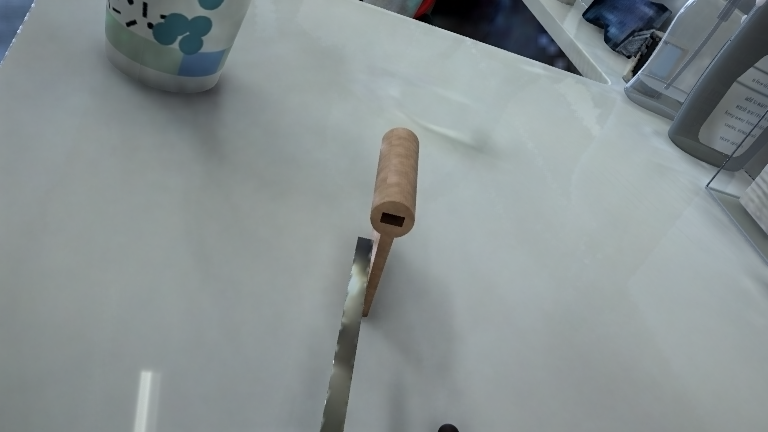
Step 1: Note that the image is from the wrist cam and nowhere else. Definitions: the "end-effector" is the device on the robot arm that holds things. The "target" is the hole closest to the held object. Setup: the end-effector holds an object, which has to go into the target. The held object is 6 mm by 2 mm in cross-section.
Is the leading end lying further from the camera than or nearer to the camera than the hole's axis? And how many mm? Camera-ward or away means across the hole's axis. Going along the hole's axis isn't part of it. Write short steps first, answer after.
Leading end at (365, 240), hole at (392, 219)
Gap along the axis ≈ 8.9 mm
Pushed straight in, it lands at (367, 226)
Its miss has a component of 10.0 px further from the camera
Scale that way ≈ 2.2 px/mm
Offset = 10.0 / 2.2 = 4.5 mm
So: 4.5 mm further
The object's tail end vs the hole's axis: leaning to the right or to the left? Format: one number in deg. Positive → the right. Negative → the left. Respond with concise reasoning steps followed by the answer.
Leading end at (365, 240)
50 mm back along its center line: (349, 330)
If it were straight, that would be at (350, 334)
The difference has a component of 1.9 px to the left
At about 3.26 px/mm, that's 1.9 / 3.26 = 0.6 mm
Its tail end leans asin(0.6 / 50) = 1° that way, so its leading end points to the right
So: -1
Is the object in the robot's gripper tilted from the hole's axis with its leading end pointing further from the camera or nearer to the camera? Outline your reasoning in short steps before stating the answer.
If it were straight, the object would be seen about 36° from end-on
It's seen about 34° from end-on
Its tail end leans 36 - 34 = 2° nearer to the camera, so its leading end points further from the camera
So: Further
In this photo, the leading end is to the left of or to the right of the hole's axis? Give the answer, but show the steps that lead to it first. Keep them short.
Leading end at (365, 240), hole at (392, 219)
Gap along the axis ≈ 8.9 mm
Pushed straight in, it lands at (367, 226)
Its miss has a component of 23.7 px to the left
Scale that way ≈ 2.67 px/mm
Offset = 23.7 / 2.67 = 8.9 mm
So: Left
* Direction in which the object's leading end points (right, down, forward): [0.08, -0.52, 0.85]
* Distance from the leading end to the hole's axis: 10.0 mm
